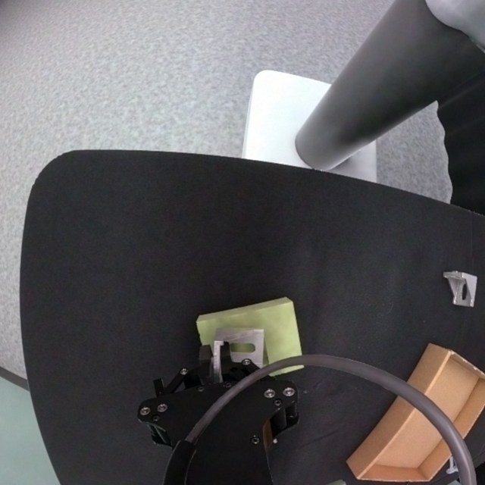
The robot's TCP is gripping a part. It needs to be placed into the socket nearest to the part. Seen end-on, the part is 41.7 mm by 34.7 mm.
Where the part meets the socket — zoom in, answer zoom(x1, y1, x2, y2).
zoom(170, 270, 300, 400)
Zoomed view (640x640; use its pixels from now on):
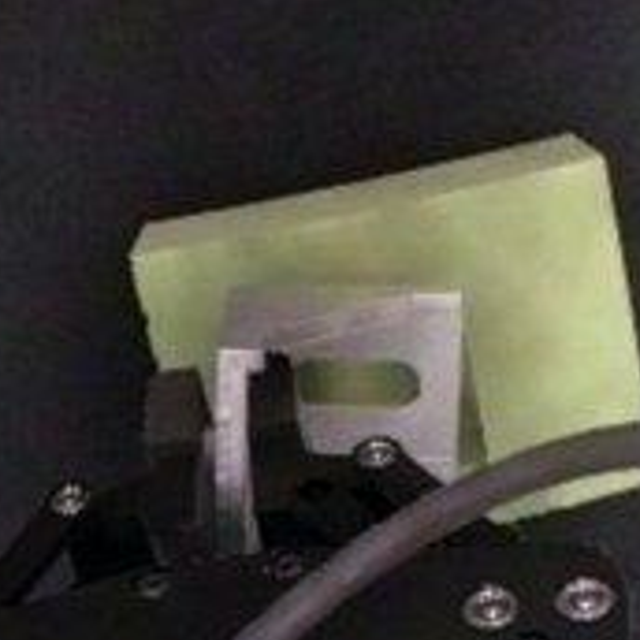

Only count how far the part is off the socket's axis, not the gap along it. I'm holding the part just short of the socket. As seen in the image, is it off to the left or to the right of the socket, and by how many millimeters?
To the left, 2.1 mm

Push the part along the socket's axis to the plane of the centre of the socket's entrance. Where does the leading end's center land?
(337, 356)

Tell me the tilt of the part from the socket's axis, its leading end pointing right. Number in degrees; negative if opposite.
0

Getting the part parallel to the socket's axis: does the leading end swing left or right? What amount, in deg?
0°

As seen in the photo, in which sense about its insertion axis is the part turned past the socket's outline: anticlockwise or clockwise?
clockwise

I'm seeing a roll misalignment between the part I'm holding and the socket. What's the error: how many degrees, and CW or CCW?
13° CW

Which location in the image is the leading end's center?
(339, 374)

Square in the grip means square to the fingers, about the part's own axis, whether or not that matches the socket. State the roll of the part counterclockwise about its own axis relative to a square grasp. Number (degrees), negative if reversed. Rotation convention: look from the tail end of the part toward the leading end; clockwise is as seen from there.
-12

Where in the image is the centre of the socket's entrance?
(355, 398)

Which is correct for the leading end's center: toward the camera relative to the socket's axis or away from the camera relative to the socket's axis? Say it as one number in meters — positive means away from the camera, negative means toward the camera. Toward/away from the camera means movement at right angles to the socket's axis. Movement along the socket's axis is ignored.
-0.0088

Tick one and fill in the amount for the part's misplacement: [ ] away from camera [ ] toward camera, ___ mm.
Toward camera, 8.8 mm

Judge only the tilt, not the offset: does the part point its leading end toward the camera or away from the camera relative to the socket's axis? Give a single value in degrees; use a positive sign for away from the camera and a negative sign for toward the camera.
+1

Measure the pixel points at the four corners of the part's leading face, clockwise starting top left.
(235, 350), (444, 353), (442, 395), (234, 393)

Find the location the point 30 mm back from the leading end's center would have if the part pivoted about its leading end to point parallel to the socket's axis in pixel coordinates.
(349, 441)

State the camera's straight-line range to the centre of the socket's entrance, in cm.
23.1 cm

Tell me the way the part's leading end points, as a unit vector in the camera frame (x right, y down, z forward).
[-0.06, 0.08, 1.00]
